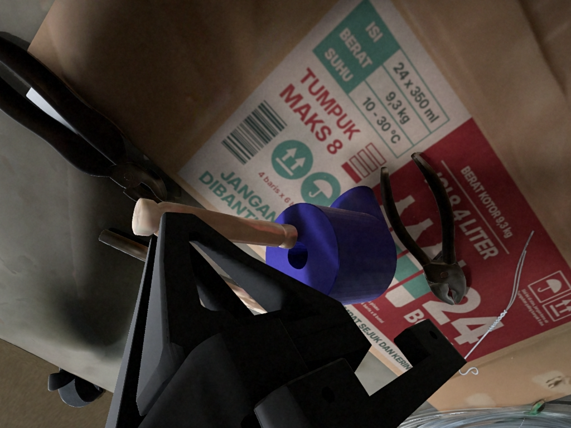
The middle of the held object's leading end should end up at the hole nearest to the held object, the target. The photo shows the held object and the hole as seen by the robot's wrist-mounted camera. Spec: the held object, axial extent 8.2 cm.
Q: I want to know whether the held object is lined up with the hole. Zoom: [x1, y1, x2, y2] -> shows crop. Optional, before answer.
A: [190, 180, 310, 300]
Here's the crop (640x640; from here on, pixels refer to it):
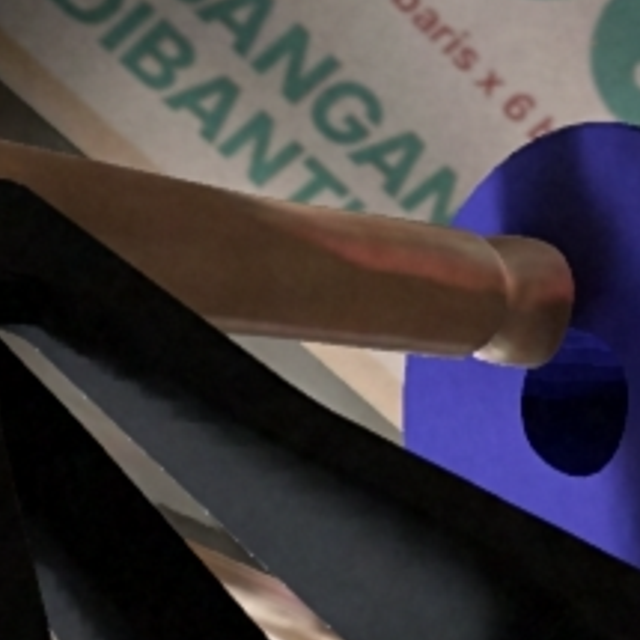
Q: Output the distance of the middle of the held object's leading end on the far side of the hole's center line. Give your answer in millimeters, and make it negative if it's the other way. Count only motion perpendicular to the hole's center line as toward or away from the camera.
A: 4.6
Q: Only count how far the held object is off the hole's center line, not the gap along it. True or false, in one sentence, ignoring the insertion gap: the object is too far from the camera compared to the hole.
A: True, it is too far from the camera.
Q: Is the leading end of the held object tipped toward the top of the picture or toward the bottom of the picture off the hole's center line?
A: Down
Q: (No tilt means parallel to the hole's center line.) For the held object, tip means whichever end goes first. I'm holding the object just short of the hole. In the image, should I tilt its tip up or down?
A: Up
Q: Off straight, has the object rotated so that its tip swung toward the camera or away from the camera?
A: Toward the camera
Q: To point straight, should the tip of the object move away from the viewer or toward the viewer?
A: away
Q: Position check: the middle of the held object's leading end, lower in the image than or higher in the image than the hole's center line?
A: Higher
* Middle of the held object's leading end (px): [532, 303]
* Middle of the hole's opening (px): [572, 402]
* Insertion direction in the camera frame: [0.75, 0.10, 0.65]
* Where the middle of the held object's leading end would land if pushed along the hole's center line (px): [547, 304]
